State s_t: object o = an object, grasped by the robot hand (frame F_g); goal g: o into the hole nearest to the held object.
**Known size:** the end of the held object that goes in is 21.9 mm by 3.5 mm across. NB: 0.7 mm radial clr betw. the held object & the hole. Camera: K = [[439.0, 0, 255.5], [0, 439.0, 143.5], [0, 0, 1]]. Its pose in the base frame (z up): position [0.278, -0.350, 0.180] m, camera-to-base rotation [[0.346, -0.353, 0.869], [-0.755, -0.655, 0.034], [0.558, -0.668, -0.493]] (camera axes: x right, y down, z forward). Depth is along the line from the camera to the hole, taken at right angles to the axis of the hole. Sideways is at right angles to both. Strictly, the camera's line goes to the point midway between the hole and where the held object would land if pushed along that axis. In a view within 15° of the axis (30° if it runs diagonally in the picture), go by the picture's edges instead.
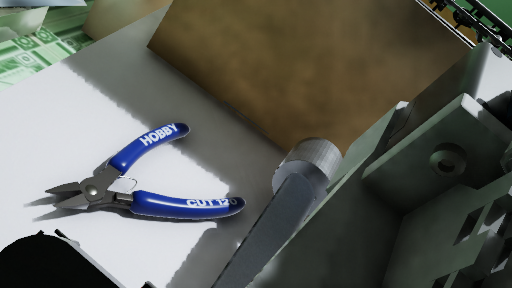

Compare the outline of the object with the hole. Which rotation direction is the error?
Clockwise
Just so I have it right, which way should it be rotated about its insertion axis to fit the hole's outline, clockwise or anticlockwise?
Anticlockwise
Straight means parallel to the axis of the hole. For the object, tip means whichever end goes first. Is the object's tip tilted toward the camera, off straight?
Yes.
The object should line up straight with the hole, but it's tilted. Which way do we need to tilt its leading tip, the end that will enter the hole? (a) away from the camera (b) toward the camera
a
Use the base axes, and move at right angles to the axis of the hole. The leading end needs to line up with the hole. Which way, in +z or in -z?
-z
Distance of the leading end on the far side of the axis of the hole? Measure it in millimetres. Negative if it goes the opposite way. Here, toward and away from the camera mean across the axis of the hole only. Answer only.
-8.6
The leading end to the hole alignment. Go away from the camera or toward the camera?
away
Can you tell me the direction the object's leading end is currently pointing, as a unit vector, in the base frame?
[0.99, 0.01, 0.13]
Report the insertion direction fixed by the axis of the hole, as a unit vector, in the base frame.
[1.00, 0.00, 0.00]
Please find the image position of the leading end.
(305, 180)
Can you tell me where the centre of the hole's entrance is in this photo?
(301, 188)
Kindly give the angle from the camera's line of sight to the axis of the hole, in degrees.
30.7 degrees
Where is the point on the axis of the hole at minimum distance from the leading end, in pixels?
(299, 190)
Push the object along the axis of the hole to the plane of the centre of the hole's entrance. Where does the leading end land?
(307, 177)
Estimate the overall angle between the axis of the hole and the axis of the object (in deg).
7.4 degrees
